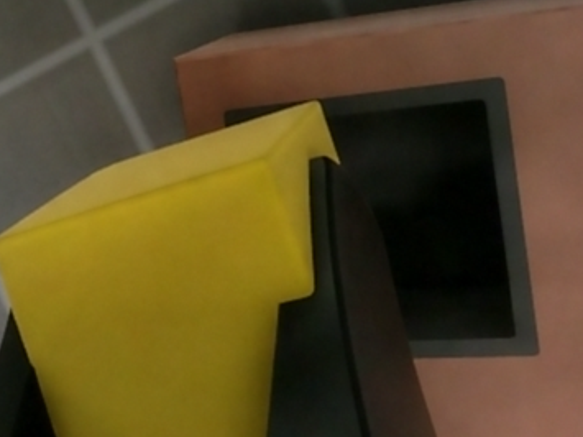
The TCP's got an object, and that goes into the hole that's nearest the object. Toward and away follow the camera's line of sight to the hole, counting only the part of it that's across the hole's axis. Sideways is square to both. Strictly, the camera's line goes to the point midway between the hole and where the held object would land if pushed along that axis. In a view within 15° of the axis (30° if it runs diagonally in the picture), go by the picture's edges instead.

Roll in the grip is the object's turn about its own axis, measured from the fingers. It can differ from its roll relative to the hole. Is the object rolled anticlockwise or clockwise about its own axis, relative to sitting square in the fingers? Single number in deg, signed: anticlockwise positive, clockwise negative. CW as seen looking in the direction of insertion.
0
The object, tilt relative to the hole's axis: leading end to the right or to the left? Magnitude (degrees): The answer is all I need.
Right, 1 deg
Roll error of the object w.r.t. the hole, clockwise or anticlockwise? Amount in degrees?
Anticlockwise, 11 deg
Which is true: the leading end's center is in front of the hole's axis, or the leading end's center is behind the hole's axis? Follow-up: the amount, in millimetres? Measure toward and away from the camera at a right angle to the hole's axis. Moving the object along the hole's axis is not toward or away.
Behind, 7.8 mm
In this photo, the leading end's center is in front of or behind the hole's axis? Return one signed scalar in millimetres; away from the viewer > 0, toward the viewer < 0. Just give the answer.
7.8
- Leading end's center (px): x=243, y=248
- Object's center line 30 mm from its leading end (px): x=178, y=335
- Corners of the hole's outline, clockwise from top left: x=241, y=123, x=486, y=98, x=516, y=341, x=275, y=343
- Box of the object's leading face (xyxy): [100, 98, 401, 381]
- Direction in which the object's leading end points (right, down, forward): [0.35, -0.15, 0.93]
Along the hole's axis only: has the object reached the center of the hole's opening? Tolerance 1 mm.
No
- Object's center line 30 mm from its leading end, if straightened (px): x=180, y=337
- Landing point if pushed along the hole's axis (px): x=261, y=223
